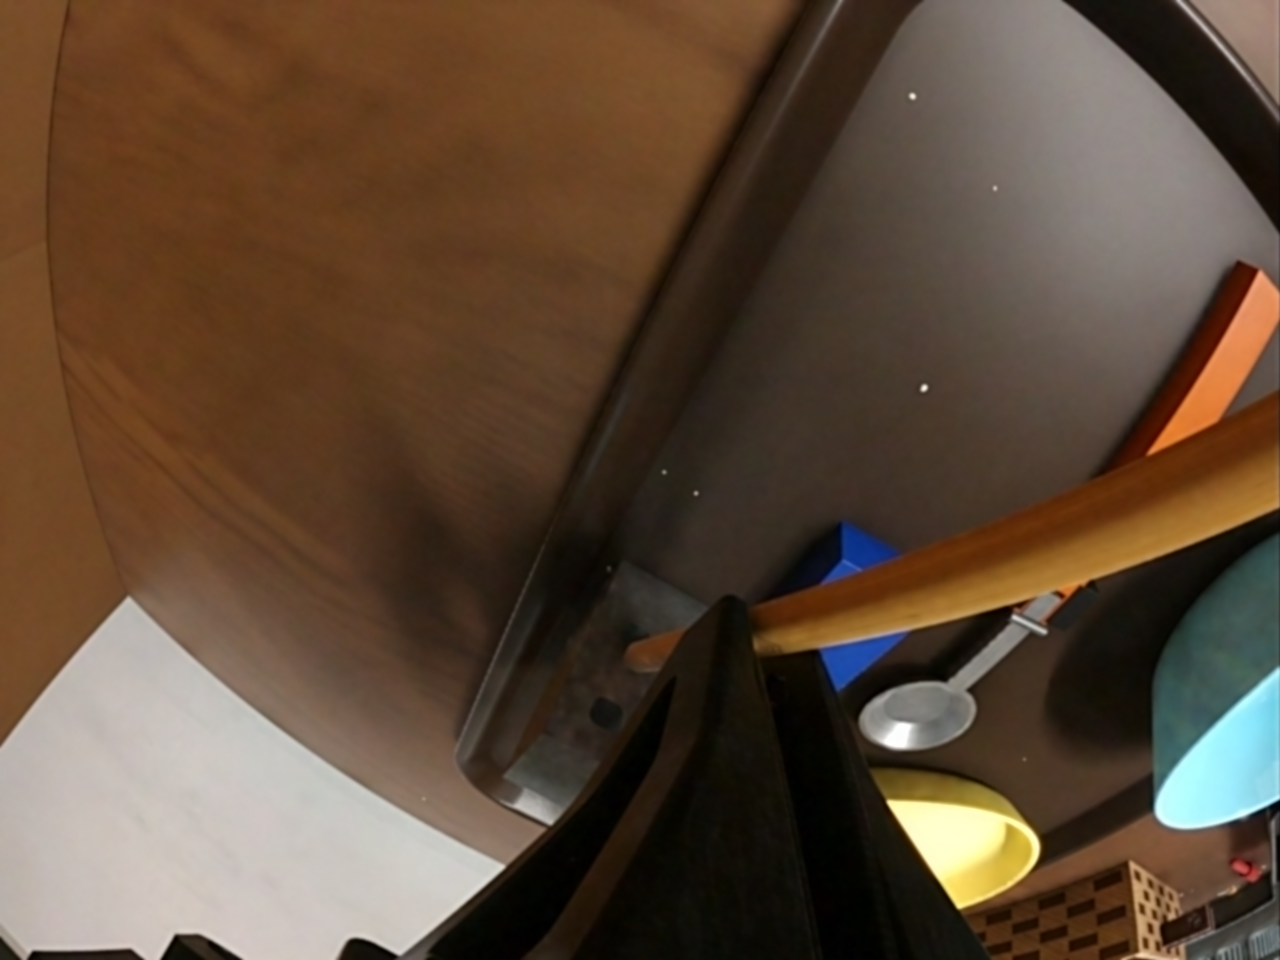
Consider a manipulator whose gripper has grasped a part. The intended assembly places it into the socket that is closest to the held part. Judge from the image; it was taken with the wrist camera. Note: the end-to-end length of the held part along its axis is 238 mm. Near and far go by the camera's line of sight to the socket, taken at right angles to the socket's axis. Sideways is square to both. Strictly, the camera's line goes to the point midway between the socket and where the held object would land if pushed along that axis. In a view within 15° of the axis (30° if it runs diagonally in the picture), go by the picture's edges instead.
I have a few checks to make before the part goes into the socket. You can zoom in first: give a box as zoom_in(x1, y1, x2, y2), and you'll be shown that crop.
zoom_in(570, 540, 770, 740)
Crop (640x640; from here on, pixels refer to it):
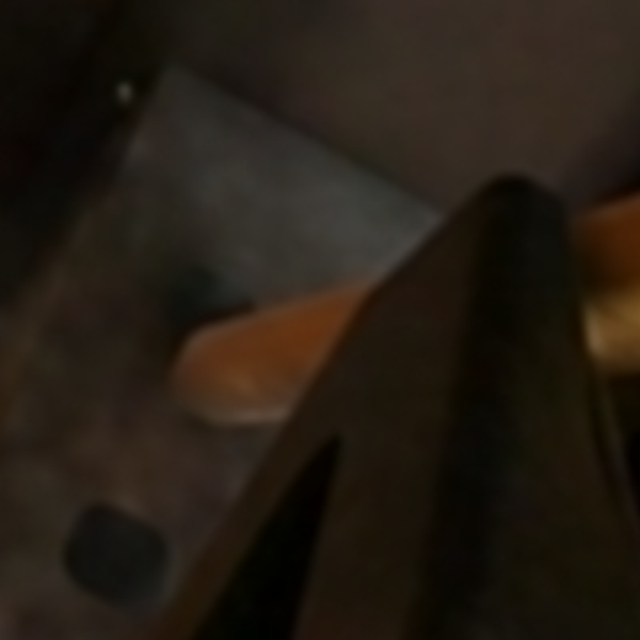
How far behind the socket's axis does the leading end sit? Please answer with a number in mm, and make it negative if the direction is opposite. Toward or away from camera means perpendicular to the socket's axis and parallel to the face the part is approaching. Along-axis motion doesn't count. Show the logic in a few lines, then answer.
Leading end at (212, 377), socket at (210, 310)
Gap along the axis ≈ 2.2 mm
Pushed straight in, it lands at (201, 389)
Its miss has a component of 64.9 px toward the viewer
Scale that way ≈ 9.34 px/mm
Offset = 64.9 / 9.34 = 6.9 mm
Answer: -6.9
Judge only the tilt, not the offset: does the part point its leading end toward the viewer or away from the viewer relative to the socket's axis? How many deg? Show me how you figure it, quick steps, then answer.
Leading end at (212, 377)
10 mm back along its center line: (251, 369)
If it were straight, that would be at (269, 316)
The difference has a component of 42.1 px toward the viewer
At about 10.0 px/mm, that's 42.1 / 10.0 = 4.2 mm
Its back end leans asin(4.2 / 10) = 25° that way, so its leading end points away from the viewer
Answer: Away, 25°
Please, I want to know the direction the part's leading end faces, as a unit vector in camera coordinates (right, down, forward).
[-0.29, 0.35, 0.89]
